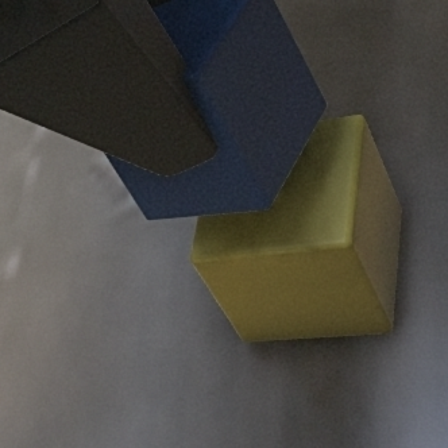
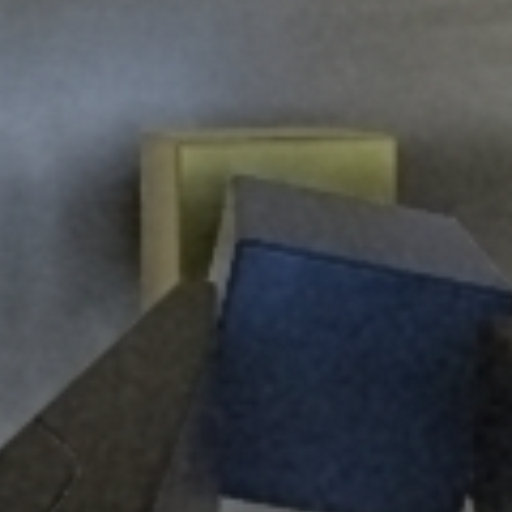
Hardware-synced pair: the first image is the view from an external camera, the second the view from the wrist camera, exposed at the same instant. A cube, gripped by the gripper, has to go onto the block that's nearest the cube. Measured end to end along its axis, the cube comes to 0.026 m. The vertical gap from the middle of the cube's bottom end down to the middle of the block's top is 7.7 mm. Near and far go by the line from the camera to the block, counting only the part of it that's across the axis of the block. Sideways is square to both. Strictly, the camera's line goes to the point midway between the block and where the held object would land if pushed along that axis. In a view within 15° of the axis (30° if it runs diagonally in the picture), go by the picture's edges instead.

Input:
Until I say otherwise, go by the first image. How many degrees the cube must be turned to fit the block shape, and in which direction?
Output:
12° counterclockwise
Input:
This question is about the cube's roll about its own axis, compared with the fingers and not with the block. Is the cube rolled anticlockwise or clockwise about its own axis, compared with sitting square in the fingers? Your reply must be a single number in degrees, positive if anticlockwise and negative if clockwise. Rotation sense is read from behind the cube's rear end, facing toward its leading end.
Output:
-13
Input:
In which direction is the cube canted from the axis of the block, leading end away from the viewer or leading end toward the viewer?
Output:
toward
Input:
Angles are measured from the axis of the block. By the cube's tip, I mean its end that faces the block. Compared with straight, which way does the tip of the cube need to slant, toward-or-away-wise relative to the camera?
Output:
Away from the camera
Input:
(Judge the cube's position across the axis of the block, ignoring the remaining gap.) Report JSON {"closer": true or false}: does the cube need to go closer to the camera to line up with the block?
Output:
{"closer": true}
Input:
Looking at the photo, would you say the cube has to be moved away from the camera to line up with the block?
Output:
No
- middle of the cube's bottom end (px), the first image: (237,164)
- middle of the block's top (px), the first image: (275,185)
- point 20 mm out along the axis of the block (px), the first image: (234,107)
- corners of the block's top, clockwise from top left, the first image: (210,134), (364,110), (350,244), (186,261)
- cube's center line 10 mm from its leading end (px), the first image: (210,117)
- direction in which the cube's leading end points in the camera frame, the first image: [0.52, 0.70, 0.48]
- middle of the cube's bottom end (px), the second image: (321,296)
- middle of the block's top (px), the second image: (291,252)
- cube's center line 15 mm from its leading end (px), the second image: (336,348)
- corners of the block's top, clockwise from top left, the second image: (176,139), (399,134), (400,358), (179,376)
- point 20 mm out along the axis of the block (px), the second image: (351,282)
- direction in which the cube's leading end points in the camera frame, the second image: [-0.02, -0.18, 0.98]
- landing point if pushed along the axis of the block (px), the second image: (299,284)
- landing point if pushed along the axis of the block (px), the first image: (252,193)
